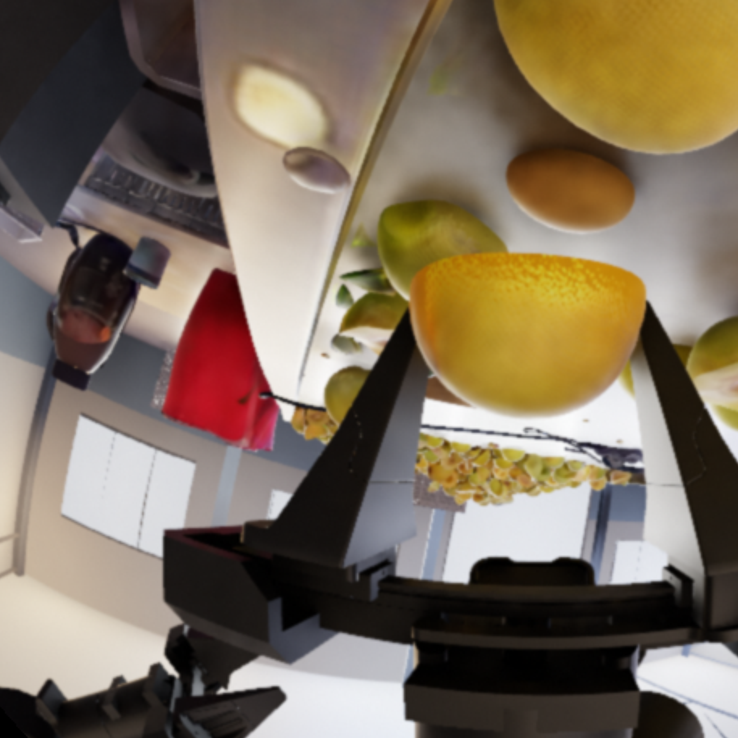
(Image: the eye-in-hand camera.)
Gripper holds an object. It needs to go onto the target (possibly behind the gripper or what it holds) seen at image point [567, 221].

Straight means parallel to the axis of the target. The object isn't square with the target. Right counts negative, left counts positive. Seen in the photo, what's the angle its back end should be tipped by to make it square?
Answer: 7°
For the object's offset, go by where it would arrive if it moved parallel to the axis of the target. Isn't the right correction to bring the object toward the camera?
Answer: Yes
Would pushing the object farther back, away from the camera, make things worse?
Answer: Yes
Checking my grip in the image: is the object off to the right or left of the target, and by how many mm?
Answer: Left, 7.3 mm
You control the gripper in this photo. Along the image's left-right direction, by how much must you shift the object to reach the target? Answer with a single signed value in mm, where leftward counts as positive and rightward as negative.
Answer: -7.3 mm
